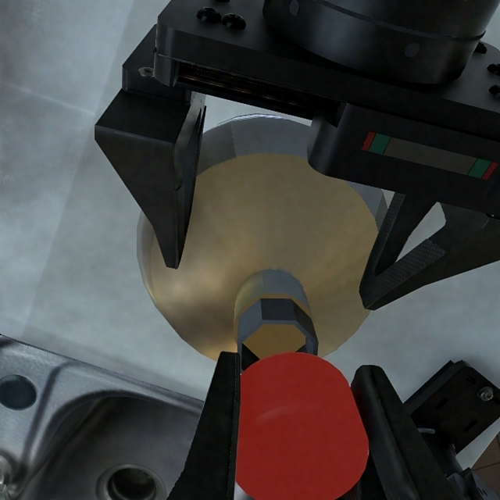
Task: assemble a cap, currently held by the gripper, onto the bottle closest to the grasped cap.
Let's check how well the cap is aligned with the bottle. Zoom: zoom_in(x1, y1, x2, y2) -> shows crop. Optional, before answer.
zoom_in(170, 250, 420, 500)
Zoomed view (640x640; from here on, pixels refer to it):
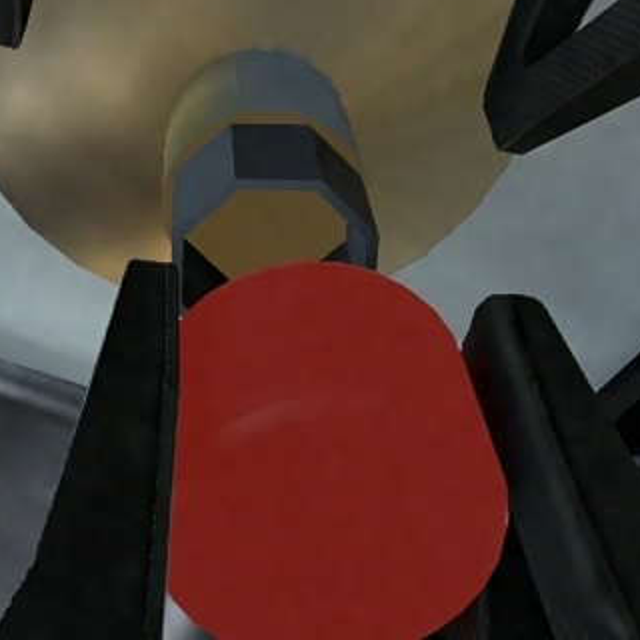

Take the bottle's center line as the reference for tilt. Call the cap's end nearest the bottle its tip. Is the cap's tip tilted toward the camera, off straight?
Yes.

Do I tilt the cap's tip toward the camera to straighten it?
No.

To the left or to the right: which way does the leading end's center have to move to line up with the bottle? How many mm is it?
left, 1.8 mm

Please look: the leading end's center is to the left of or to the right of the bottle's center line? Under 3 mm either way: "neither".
neither

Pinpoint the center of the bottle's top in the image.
(274, 273)

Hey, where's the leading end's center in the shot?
(305, 383)

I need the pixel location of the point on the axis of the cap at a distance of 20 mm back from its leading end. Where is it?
(329, 542)

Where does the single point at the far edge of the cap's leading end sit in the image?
(321, 500)

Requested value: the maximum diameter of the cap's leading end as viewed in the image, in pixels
307 px

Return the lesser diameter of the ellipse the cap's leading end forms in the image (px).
245 px

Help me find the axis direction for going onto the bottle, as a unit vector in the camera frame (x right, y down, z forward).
[-0.01, -0.31, 0.95]

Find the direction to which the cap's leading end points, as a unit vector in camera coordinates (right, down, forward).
[-0.02, -0.37, 0.93]

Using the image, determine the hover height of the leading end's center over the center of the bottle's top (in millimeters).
21.4 mm

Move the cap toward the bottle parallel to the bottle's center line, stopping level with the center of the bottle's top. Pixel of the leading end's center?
(288, 272)
